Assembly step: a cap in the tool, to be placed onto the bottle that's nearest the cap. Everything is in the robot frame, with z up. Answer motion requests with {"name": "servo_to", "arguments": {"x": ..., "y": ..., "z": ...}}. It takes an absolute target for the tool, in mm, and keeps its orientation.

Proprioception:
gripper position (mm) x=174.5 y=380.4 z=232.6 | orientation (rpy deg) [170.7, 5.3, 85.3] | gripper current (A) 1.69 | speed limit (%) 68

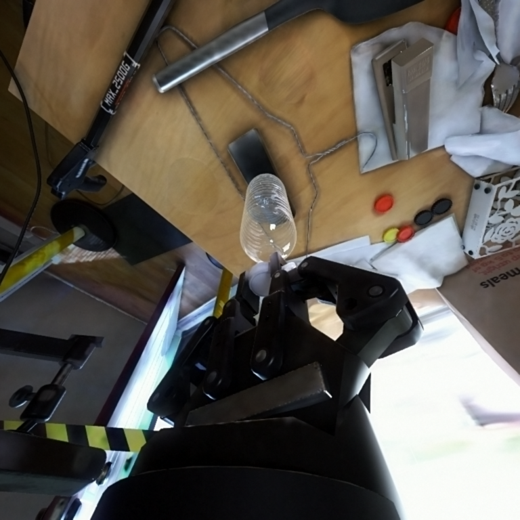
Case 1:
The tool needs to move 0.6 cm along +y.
{"name": "servo_to", "arguments": {"x": 174.5, "y": 386.4, "z": 232.6}}

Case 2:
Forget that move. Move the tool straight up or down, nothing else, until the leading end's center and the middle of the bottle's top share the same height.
{"name": "servo_to", "arguments": {"x": 174.5, "y": 380.4, "z": 204.3}}
